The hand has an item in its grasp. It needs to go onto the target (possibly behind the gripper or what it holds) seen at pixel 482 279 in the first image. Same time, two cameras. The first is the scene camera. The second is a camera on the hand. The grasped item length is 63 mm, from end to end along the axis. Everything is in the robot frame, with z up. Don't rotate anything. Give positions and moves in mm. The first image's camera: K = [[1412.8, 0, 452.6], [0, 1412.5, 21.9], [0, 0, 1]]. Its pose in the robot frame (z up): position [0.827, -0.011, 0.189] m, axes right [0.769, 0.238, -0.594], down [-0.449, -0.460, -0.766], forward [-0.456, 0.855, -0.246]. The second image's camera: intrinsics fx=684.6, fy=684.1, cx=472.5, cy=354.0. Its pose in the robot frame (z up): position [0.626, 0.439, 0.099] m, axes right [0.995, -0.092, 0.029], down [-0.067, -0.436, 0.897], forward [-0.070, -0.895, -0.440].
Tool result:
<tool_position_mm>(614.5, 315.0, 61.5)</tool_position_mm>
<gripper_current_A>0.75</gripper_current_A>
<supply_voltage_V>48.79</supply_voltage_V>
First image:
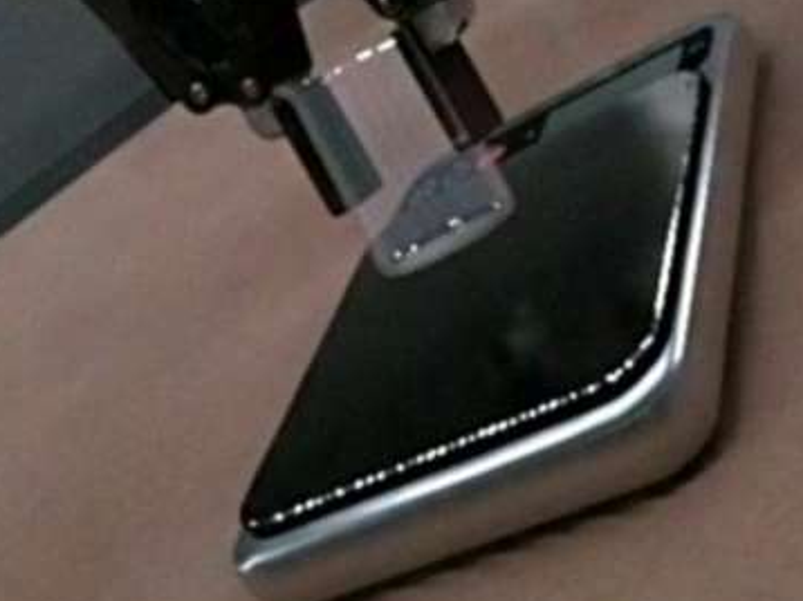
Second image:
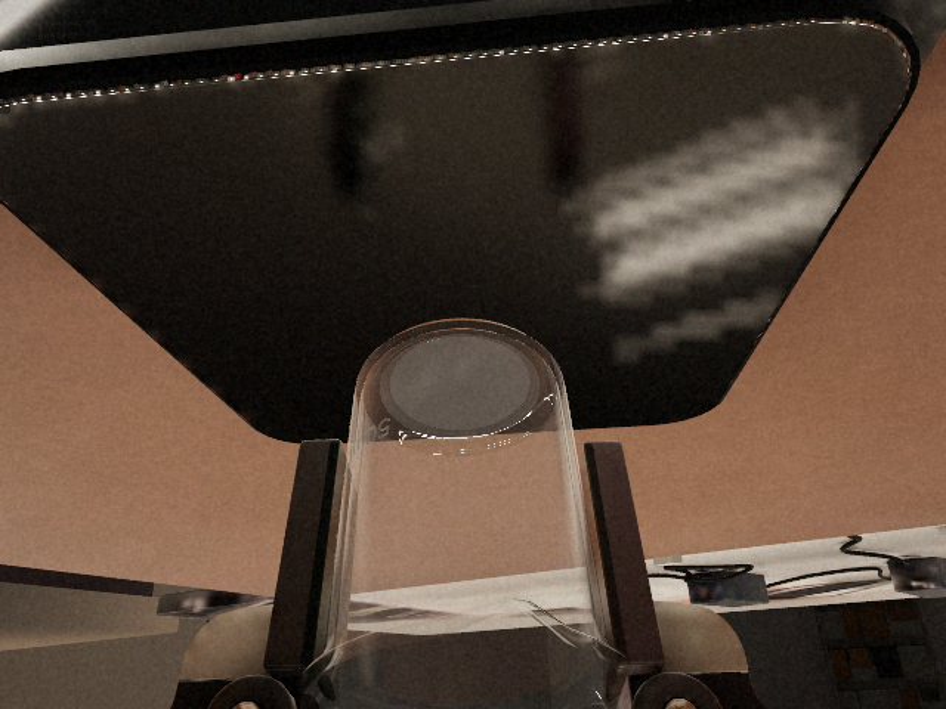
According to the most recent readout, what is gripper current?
0.75 A
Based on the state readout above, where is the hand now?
(614.5, 315.0, 61.5)
